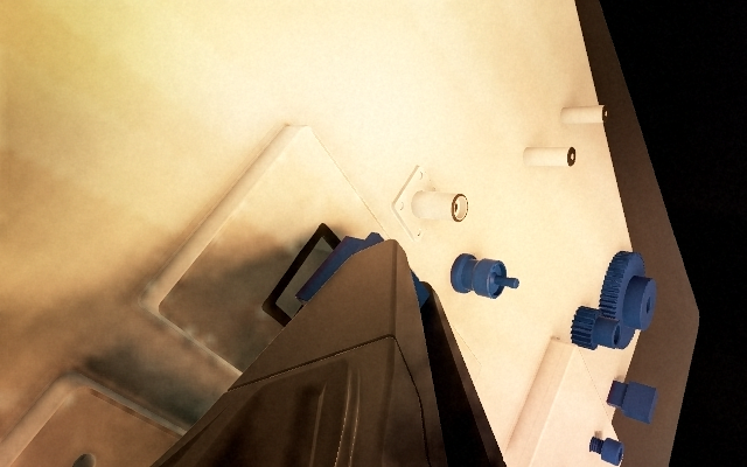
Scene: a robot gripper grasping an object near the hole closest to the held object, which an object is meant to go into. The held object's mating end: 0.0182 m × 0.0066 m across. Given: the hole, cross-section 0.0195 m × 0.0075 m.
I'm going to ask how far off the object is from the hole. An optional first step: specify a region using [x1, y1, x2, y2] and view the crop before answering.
[220, 210, 400, 390]
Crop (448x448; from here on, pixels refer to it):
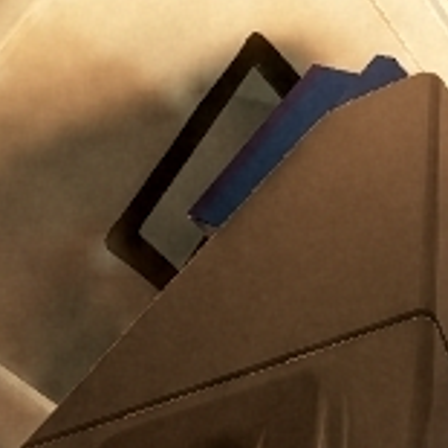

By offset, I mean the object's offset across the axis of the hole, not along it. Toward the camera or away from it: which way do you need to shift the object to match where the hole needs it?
Toward

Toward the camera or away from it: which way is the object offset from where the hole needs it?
Away

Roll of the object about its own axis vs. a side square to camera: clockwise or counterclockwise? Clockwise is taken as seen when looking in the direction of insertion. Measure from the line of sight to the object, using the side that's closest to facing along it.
Clockwise

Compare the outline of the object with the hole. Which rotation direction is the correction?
Counterclockwise

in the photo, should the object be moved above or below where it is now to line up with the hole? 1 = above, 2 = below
2

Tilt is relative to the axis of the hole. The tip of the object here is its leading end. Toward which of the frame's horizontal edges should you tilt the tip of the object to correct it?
Toward the bottom edge

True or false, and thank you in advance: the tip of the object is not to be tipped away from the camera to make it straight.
True

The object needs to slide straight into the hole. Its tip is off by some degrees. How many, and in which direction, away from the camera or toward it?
8 degrees, away from the camera.
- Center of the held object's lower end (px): (272, 160)
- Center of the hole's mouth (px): (221, 167)
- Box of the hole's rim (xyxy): [136, 61, 296, 277]
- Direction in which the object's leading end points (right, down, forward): [-0.62, -0.12, 0.78]
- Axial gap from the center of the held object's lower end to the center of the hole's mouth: 0.0046 m
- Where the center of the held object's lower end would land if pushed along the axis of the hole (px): (239, 151)
